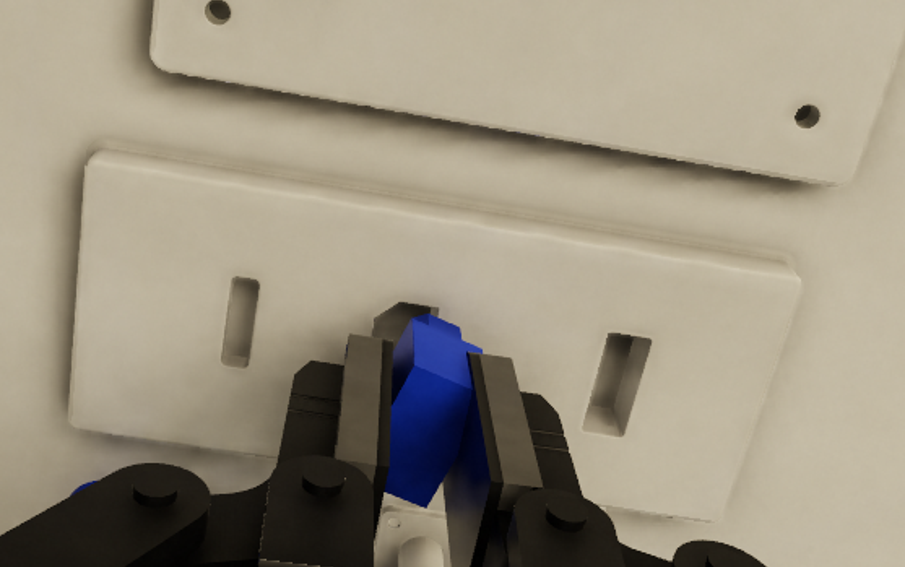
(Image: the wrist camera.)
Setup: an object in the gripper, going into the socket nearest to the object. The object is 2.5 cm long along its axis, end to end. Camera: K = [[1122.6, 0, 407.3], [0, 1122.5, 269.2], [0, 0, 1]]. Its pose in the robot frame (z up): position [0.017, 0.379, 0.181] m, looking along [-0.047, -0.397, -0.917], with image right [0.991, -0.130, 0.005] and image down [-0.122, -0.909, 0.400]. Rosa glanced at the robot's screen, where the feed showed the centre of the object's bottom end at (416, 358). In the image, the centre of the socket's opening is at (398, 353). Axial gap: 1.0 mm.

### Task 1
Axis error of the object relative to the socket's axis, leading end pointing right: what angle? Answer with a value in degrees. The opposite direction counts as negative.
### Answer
-0.7
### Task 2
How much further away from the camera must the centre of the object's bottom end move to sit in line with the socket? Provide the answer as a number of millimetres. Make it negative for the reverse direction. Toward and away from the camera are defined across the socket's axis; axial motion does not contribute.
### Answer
0
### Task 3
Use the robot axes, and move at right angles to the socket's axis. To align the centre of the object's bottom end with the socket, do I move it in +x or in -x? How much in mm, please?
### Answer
-x, 3 mm
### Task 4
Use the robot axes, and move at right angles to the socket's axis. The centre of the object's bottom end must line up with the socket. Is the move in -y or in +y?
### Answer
+y
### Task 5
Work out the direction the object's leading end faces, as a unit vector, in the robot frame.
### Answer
[-0.01, -0.01, -1.00]
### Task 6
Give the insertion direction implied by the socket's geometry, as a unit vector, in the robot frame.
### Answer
[0.00, 0.00, -1.00]
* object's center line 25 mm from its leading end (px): (420, 437)
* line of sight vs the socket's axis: 27.8 deg
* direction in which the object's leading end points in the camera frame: [-0.02, -0.39, 0.92]
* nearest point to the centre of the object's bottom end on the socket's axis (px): (398, 356)
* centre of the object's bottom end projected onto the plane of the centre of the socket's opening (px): (416, 355)
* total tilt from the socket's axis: 1.0 deg
